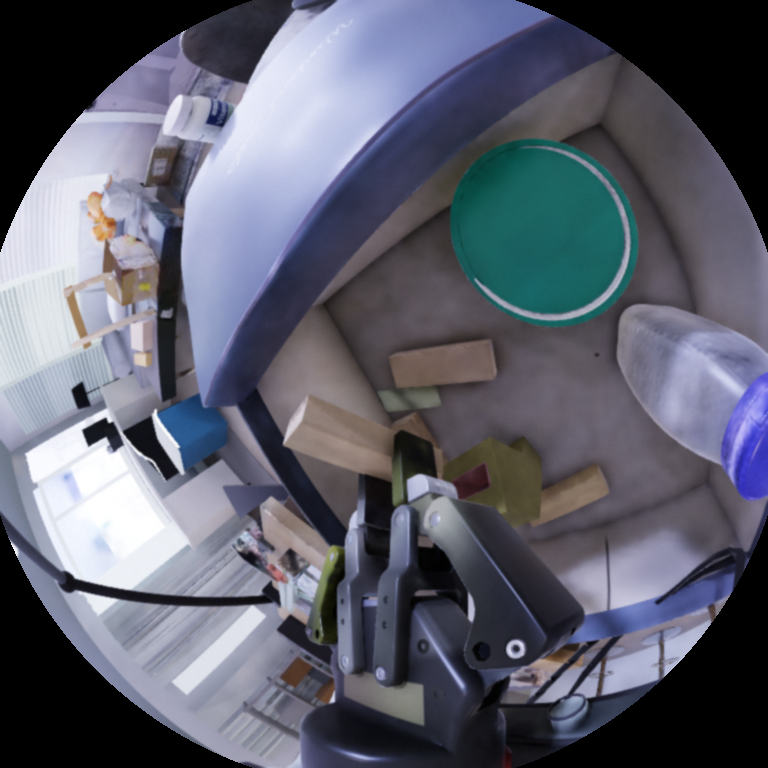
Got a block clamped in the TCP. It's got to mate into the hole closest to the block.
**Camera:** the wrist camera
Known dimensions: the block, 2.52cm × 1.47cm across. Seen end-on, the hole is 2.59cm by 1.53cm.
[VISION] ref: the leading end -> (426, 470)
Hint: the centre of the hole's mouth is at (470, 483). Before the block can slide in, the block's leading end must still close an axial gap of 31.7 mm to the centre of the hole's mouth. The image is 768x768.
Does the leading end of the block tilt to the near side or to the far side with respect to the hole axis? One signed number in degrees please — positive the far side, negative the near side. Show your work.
If it were straight, the block would be seen about 51° from end-on
It's seen about 52° from end-on
Its back end leans 52 - 51 = 1° to the far side, so its leading end points to the near side
Answer: -1

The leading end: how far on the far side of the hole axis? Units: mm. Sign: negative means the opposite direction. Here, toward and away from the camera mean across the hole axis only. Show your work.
Leading end at (426, 470), hole at (470, 483)
Gap along the axis ≈ 31.7 mm
Pushed straight in, it lands at (464, 482)
Its miss has a component of 5.8 px to the far side
Scale that way ≈ 1.19 px/mm
Offset = 5.8 / 1.19 = 4.9 mm
Answer: 4.9

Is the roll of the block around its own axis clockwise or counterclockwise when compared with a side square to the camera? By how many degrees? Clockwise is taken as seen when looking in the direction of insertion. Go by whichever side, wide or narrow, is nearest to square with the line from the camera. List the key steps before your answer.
Across its leading end, its midline runs from (426, 458) to (427, 482)
Square to the camera, that would run from (431, 457) to (422, 482)
So it's rolled about 32° counterclockwise
Answer: counterclockwise, 32°

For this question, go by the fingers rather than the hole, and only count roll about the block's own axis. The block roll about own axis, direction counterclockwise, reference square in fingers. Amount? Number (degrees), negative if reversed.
-6

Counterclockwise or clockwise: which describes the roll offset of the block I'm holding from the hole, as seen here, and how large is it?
Clockwise, 4°.

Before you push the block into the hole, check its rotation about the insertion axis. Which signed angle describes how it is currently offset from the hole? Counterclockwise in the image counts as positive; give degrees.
-4°
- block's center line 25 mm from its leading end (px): (389, 457)
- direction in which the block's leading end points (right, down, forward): [0.83, 0.41, 0.39]
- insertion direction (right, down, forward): [0.82, 0.41, 0.41]
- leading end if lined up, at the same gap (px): (432, 471)
